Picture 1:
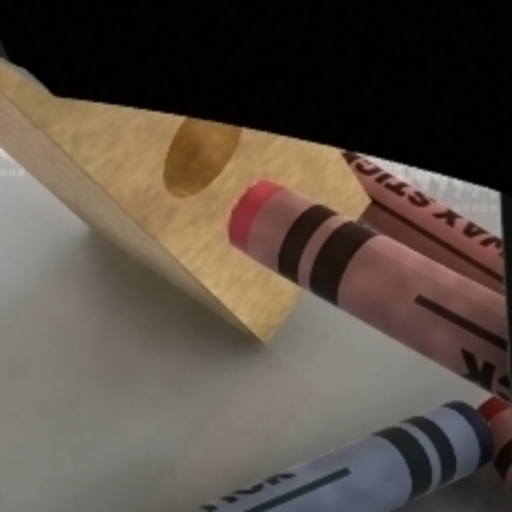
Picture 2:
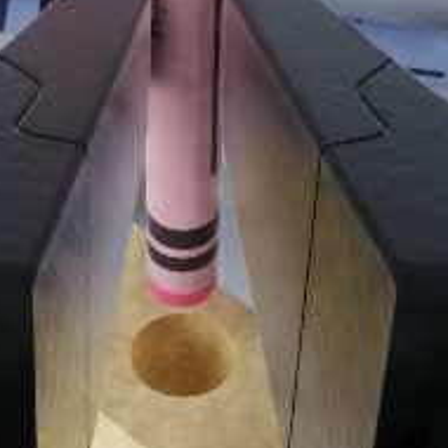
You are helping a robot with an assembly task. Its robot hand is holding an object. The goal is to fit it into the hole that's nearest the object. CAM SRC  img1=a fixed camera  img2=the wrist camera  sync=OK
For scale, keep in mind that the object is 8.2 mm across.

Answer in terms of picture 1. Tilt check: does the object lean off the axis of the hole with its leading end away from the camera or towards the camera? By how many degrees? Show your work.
If it were straight, the object would be seen about 63° from end-on
It's seen about 62° from end-on
Its rear end leans 63 - 62 = 1° towards the camera, so its leading end points away from the camera
Answer: away, 1 degree
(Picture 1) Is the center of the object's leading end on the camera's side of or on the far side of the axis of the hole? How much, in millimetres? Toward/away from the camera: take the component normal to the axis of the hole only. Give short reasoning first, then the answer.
Picture 1: leading end at (249, 212), hole at (204, 145)
Picture 2: leading end at (182, 282), hole at (183, 353)
Let g be the gap along the axis, d the offset away from picture 1's camera, and s the offset downward in picture 1
s ≈ 3.6 mm
In picture 1 it looks 7.5 mm out along the axis: 0.87 g + 0.5 d - 0.01 s = 7.5
In picture 2 it looks -0.3 mm across the axis (right is positive): -0.83 d + 0.56 s = -0.3
Solving: g = 7.1 mm, d = 2.8 mm
Answer: far side, 2.8 mm
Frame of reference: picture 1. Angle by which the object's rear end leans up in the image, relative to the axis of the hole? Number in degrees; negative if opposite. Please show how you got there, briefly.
Leading end at (249, 212)
20 mm back along its center line: (418, 302)
If it were straight, that would be at (415, 313)
The difference has a component of 10.9 px up in the image
At about 10.65 px/mm, that's 10.9 / 10.65 = 1.0 mm
Its rear end leans asin(1.0 / 20) = 3° that way, so its leading end points down in the image
Answer: 3
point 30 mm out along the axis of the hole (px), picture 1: (454, 291)
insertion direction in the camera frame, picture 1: [-0.64, -0.45, 0.63]
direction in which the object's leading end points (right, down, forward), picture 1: [-0.64, -0.40, 0.65]
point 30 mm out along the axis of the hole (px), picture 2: (188, 166)
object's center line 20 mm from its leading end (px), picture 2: (183, 164)
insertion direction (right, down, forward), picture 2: [-0.05, 0.83, 0.55]
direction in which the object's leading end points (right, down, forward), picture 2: [-0.05, 0.80, 0.60]
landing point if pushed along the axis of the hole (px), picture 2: (181, 323)
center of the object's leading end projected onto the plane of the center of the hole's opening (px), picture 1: (198, 181)
